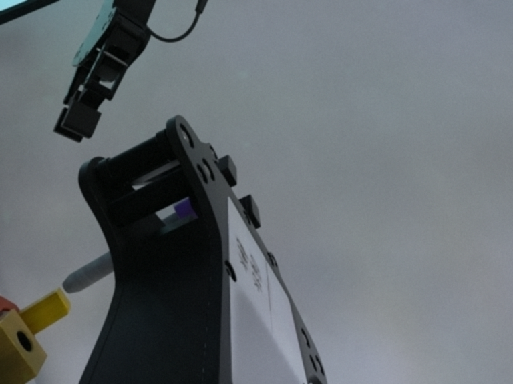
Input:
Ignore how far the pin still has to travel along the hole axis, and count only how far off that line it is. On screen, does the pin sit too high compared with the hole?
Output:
Yes

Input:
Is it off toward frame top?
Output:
Yes

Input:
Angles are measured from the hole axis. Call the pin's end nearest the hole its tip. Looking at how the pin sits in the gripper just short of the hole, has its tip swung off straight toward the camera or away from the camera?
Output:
Its tip has swung 7° away from the camera.

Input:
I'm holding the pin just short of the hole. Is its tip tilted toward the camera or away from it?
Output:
Away from the camera.

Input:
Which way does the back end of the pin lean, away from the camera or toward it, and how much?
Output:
Toward the camera, 7 degrees.
